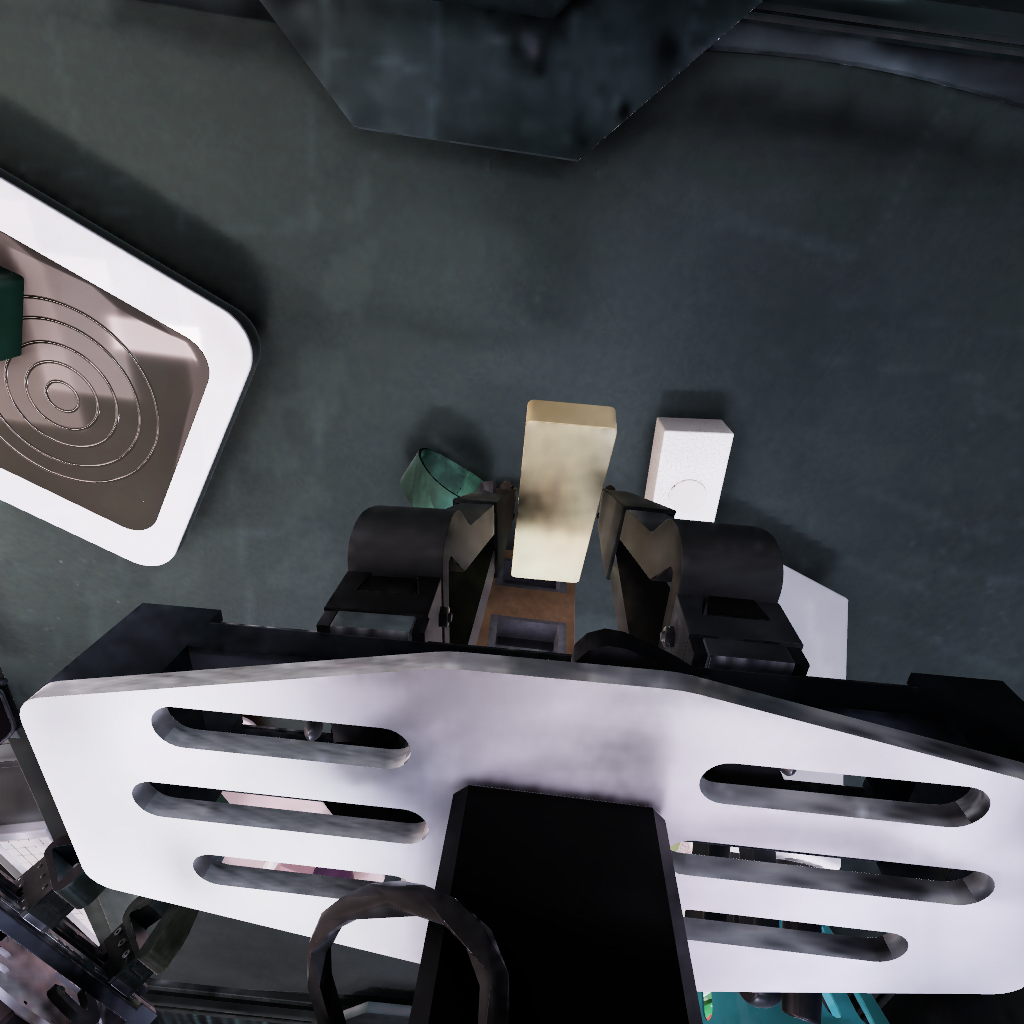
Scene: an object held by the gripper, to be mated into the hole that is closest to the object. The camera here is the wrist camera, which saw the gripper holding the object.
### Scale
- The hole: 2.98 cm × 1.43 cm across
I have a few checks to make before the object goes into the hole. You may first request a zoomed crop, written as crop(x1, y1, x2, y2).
crop(410, 300, 830, 720)
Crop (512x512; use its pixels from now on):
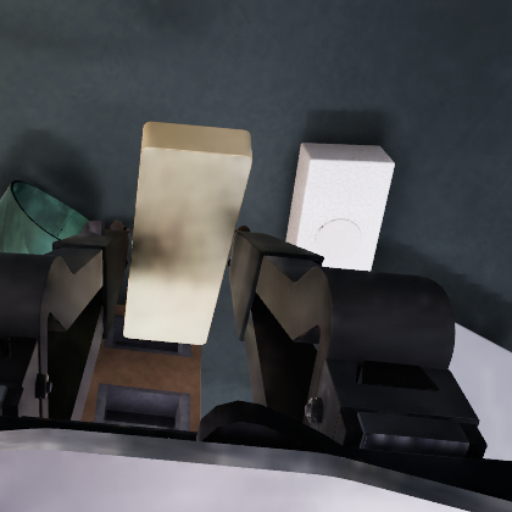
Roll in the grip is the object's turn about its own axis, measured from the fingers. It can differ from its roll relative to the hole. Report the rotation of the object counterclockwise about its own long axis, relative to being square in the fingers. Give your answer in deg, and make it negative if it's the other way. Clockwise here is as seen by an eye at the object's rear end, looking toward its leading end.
+1
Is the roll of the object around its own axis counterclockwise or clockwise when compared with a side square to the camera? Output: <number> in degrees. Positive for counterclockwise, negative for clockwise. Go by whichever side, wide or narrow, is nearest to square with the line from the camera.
+6
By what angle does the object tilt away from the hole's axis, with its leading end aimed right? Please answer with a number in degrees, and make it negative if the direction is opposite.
+1
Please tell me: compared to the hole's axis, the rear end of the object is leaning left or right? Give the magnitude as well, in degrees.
Left, 1°
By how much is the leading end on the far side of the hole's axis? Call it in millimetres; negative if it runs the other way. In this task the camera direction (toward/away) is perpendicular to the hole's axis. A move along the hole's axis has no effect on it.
-10
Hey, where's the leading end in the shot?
[164, 328]
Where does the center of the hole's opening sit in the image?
[143, 407]
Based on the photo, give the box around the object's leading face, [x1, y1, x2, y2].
[123, 312, 205, 345]
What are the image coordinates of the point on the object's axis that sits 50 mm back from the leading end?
[184, 215]
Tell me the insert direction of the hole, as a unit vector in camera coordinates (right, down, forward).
[-0.08, 0.65, 0.75]
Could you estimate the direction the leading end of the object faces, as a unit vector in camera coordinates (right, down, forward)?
[-0.06, 0.66, 0.75]
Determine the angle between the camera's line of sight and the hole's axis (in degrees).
30°
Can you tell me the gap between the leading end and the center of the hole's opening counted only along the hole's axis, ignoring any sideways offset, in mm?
68 mm
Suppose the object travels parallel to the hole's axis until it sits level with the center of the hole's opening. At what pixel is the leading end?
[142, 431]
